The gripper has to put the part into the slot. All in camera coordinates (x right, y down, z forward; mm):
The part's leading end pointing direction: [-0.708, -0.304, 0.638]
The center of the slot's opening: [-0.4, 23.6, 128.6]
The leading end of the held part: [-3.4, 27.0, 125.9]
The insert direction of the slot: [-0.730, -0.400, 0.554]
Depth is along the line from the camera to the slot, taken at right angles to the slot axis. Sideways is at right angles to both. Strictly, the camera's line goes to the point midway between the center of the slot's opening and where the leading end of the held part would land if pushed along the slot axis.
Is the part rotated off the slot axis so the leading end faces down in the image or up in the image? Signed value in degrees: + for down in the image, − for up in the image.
3

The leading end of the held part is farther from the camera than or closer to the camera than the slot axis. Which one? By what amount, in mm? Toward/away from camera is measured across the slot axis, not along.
Closer, 1.8 mm

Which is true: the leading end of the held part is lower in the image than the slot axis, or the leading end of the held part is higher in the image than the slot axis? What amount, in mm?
Lower, 4.8 mm

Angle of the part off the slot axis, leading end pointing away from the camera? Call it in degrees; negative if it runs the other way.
7
